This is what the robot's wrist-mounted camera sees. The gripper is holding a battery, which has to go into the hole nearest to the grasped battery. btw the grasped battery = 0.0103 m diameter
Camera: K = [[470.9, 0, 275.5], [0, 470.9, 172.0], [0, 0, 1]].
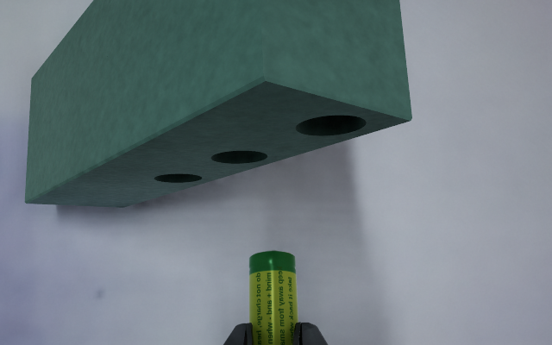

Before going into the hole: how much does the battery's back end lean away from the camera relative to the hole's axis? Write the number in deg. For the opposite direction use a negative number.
-14
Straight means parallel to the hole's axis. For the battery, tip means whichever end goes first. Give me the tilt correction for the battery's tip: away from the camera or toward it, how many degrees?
Toward the camera, 14°
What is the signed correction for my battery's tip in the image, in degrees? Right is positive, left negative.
-2°
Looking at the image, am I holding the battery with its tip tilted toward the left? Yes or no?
No
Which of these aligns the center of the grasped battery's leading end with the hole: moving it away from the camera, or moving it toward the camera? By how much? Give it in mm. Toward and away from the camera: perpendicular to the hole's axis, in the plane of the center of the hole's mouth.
0 mm
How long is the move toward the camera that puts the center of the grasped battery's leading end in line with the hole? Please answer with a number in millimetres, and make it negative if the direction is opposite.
0
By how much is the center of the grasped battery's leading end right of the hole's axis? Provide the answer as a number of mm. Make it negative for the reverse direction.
7
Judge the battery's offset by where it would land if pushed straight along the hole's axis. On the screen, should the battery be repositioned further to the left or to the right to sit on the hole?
It should be repositioned further to the left.
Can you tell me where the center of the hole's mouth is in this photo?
(239, 157)
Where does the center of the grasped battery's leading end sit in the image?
(272, 251)
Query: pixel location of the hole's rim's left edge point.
(210, 158)
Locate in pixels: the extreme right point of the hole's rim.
(267, 156)
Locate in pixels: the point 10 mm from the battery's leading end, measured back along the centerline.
(273, 297)
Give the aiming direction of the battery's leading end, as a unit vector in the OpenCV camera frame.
[-0.03, -0.91, 0.42]
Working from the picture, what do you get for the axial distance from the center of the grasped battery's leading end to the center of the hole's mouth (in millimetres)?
22
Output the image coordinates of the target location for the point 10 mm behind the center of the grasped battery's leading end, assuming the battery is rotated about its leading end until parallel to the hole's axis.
(274, 298)
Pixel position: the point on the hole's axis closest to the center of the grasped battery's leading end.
(242, 253)
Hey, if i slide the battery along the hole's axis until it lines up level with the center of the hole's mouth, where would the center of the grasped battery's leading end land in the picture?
(267, 156)
